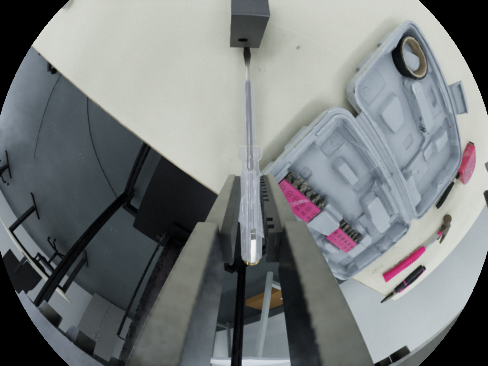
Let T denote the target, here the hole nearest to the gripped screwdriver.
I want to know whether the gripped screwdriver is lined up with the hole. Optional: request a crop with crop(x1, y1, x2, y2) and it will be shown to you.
crop(190, 30, 290, 130)
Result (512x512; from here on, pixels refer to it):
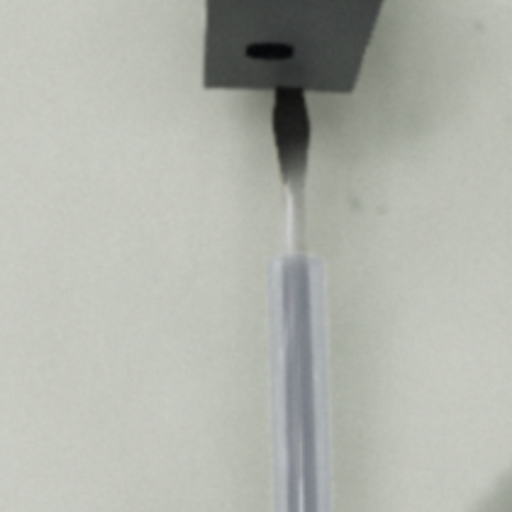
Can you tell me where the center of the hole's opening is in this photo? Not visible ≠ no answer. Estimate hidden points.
(269, 51)
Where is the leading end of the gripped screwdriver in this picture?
(288, 88)
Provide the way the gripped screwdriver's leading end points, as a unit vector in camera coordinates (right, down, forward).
[-0.03, -0.98, -0.21]
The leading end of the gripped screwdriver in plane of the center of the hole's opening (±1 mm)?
Yes
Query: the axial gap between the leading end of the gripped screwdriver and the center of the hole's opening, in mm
0.7
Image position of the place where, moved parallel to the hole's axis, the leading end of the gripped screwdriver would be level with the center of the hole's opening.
(288, 83)
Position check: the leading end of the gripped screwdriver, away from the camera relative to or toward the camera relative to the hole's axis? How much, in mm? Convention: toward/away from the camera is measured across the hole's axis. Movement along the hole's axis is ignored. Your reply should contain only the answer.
6.8 mm away
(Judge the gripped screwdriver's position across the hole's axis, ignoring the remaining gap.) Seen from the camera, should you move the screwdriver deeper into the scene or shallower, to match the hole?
Shallower
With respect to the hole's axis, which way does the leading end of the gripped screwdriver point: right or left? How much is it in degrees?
0.5° left
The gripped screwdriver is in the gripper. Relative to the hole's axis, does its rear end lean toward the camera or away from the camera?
Away
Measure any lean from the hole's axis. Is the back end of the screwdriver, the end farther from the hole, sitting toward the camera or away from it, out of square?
Away from it
